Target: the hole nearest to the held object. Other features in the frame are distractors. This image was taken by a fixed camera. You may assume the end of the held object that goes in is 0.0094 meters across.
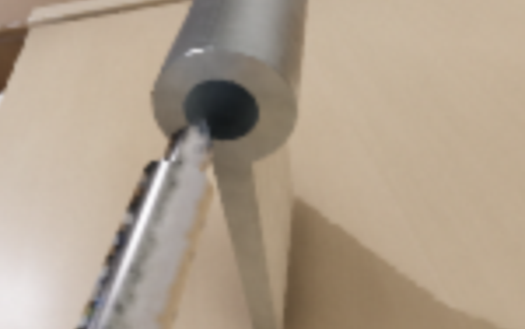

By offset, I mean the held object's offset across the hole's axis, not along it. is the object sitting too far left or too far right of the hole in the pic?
too far left
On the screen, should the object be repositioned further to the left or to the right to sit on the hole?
It should be repositioned further to the right.
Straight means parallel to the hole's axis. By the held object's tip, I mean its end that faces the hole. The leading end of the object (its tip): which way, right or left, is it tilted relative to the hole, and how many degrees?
Right, 2°
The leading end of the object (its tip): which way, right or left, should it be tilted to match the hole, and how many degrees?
Left, 2°
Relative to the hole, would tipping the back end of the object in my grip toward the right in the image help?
Yes
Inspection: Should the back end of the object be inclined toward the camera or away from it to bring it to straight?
The back end should be inclined 10° toward the camera.
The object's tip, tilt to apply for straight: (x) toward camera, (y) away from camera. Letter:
y
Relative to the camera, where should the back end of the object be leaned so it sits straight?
Toward the camera
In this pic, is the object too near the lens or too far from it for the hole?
Too near
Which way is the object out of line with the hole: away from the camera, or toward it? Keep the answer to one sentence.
It is out of line toward the camera.
